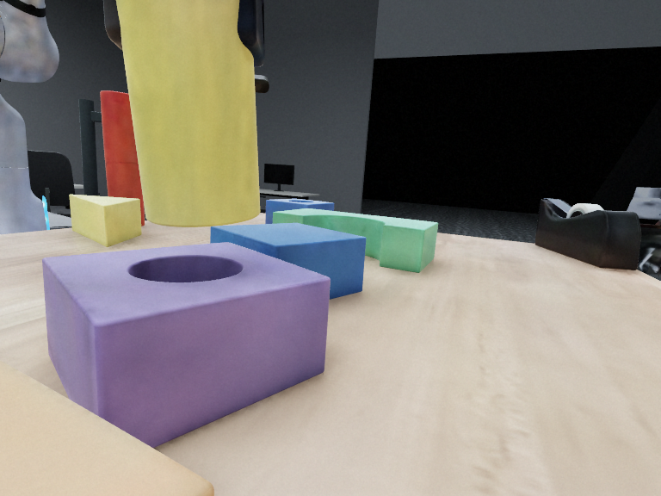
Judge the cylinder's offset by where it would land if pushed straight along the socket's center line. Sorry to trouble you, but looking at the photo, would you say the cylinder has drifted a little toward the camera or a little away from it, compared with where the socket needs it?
toward
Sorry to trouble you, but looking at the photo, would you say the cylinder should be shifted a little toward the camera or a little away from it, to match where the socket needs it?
away
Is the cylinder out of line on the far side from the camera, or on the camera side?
On the camera side, 3.1 mm.
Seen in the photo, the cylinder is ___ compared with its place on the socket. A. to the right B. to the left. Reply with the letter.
A
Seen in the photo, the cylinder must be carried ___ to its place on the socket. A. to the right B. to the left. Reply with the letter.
B
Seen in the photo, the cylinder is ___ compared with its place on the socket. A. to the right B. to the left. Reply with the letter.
A
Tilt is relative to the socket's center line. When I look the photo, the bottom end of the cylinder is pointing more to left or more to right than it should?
right
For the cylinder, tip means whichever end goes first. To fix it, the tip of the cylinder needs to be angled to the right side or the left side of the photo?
It needs to be angled to the left side.
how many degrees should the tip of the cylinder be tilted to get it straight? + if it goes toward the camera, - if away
+5°
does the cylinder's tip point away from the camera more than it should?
yes
